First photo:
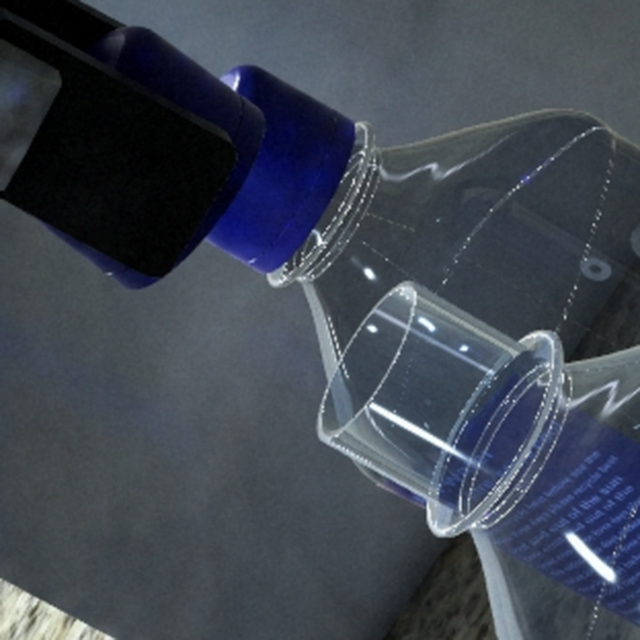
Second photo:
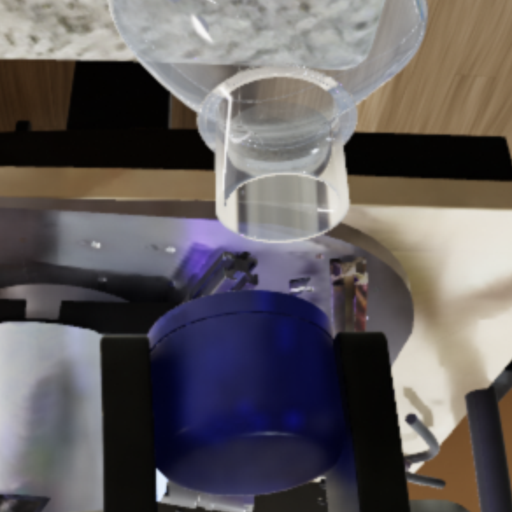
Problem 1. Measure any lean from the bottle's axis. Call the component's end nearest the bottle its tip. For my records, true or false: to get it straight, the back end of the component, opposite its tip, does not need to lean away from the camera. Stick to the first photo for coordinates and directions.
False
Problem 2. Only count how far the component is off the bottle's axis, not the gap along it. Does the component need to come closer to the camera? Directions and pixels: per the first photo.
Yes.
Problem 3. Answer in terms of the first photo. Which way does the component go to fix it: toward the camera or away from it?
Toward the camera, 8.0 mm.
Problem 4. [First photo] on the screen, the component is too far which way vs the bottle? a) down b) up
b
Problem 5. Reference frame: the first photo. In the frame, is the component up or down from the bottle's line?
It's up from the line in the frame.
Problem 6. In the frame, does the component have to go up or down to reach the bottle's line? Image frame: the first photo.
It has to go down in the frame.
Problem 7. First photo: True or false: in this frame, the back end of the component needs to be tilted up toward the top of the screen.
False
